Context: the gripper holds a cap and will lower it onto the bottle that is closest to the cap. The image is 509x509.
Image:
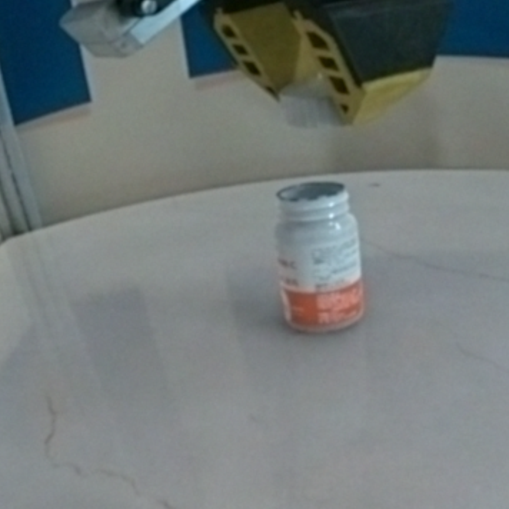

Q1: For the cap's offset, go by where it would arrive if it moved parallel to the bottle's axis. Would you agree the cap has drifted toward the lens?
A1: Yes

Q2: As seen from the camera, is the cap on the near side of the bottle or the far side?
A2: near

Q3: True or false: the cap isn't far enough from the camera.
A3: True

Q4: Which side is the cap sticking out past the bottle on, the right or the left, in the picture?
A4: right

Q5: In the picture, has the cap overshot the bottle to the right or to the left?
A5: It has overshot to the right.

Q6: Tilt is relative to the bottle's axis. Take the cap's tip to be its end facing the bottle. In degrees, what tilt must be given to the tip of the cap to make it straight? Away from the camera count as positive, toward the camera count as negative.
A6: -9°
